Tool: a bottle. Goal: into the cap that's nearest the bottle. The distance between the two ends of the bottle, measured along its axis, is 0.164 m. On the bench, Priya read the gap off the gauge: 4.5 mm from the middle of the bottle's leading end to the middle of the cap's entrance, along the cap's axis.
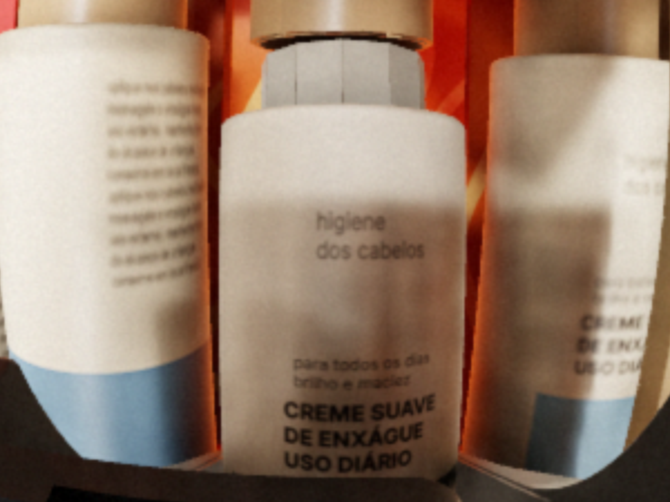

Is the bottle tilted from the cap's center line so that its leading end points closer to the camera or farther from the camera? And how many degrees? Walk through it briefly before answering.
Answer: If it were straight, the bottle would be seen about 85° from end-on
It's seen about 75° from end-on
Its back end leans 85 - 75 = 10° closer to the camera, so its leading end points farther from the camera
So: 10° farther
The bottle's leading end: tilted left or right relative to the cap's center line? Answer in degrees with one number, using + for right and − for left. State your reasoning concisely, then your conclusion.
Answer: Leading end at (343,63)
50 mm back along its center line: (341,269)
If it were straight, that would be at (340,263)
The difference has a component of 1.1 px right
At about 4.09 px/mm, that's 1.1 / 4.09 = 0.3 mm
Its back end leans asin(0.3 / 50) = 0° that way
So: 0
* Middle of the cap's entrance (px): (341,46)
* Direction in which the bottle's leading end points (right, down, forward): [0.01, -1.00, 0.07]
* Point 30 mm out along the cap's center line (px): (340,166)
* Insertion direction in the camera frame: [0.01, -0.99, -0.10]
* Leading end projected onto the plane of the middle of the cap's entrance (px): (343,45)
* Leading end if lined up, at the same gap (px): (341,64)
